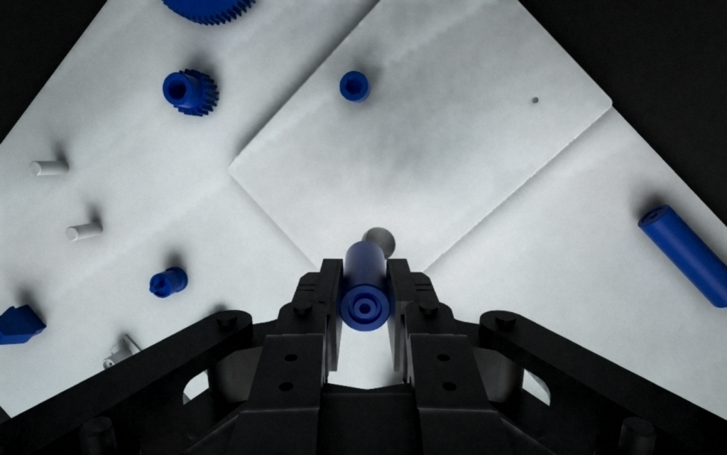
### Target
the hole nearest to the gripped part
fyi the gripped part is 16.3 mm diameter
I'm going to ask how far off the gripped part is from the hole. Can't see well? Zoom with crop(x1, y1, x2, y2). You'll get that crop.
crop(290, 210, 420, 340)
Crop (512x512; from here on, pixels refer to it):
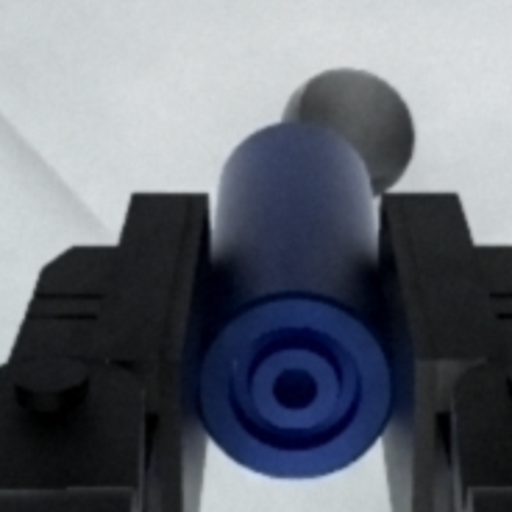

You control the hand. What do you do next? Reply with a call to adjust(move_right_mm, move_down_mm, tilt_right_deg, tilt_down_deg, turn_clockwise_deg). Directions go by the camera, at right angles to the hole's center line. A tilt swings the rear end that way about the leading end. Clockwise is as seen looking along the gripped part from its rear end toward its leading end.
adjust(0.5, -0.1, -10, -6, 0)
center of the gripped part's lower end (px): (294, 194)
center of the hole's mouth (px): (346, 135)
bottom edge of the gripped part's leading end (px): (294, 267)
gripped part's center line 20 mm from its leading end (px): (294, 261)
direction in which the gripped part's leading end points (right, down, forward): [0.00, -0.25, 0.97]
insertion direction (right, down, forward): [0.18, -0.15, 0.97]
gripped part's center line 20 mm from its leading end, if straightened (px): (257, 239)
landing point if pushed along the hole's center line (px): (342, 135)
